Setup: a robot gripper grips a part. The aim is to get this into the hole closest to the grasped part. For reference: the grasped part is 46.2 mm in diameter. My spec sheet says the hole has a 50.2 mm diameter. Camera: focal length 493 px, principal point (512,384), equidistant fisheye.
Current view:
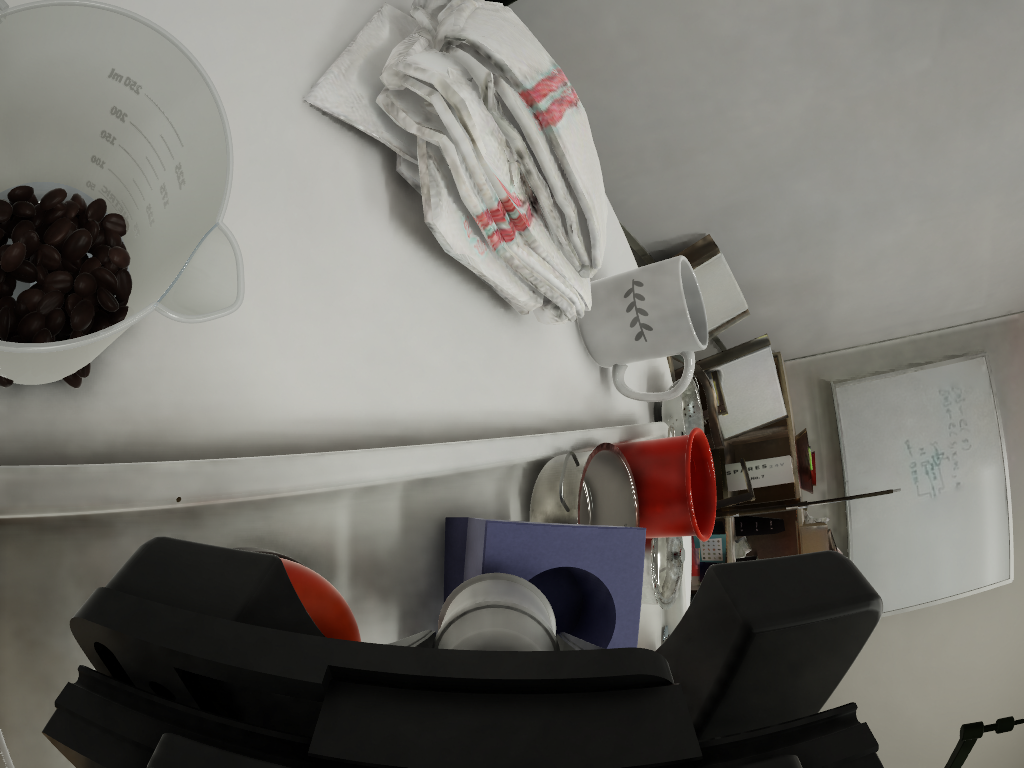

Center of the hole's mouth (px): (562,623)
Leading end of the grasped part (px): (497,628)
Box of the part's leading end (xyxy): [438, 572, 555, 681]
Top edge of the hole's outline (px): (563,566)
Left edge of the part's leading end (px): (438,627)
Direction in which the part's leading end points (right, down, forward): [-0.02, 0.27, 0.96]
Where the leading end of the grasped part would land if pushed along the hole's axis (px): (493,624)
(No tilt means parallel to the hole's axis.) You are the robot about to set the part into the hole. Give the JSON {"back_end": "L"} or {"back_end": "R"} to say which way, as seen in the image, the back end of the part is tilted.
{"back_end": "L"}
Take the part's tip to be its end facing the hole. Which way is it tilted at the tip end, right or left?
right
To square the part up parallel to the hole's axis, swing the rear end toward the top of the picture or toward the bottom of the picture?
Down
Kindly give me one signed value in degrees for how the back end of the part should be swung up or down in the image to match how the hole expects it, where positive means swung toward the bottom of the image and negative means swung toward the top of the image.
+2°
